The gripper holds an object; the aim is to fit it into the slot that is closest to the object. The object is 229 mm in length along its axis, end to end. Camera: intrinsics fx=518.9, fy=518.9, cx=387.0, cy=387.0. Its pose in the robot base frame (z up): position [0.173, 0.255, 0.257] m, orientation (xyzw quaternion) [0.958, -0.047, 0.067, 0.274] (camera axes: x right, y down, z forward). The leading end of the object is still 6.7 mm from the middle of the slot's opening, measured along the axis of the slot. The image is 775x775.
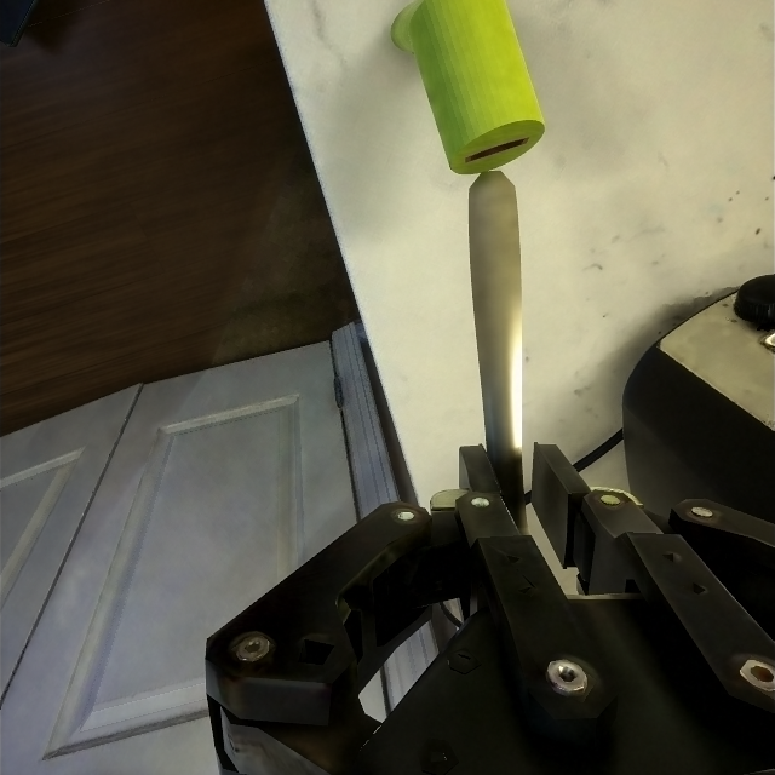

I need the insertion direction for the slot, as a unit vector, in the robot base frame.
[-0.17, 0.81, -0.57]
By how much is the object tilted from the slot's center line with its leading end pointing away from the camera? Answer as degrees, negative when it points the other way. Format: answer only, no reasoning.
9
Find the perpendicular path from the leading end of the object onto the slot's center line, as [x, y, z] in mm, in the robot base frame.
[3.8, 1.3, 0.7]
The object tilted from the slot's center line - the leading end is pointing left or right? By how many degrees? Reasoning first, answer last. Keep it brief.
Leading end at (491, 172)
50 mm back along its center line: (497, 312)
If it were straight, that would be at (534, 308)
The difference has a component of 35.3 px left
At about 3.03 px/mm, that's 35.3 / 3.03 = 11.7 mm
Its rear end leans asin(11.7 / 50) = 14° that way, so its leading end points right
=> right, 14°
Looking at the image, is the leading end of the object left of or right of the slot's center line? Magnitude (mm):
left, 4.1 mm
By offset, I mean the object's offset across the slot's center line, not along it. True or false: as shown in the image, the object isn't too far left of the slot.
False
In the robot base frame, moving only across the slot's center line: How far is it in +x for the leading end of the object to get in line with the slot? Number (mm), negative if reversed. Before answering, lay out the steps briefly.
Move right ≈ 4.1 mm, along [0.90, 0.36, 0.25]
Move away from the camera ≈ 0.5 mm, along [0.41, -0.47, -0.78]
x: 4.1 × 0.9 + 0.5 × 0.41 = 3.9 mm
=> 3.9
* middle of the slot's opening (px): (496, 149)
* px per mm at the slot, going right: 3.1
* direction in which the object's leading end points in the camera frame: [-0.03, -1.00, 0.10]
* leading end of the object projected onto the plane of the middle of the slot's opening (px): (485, 154)
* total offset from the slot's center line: 4.1 mm
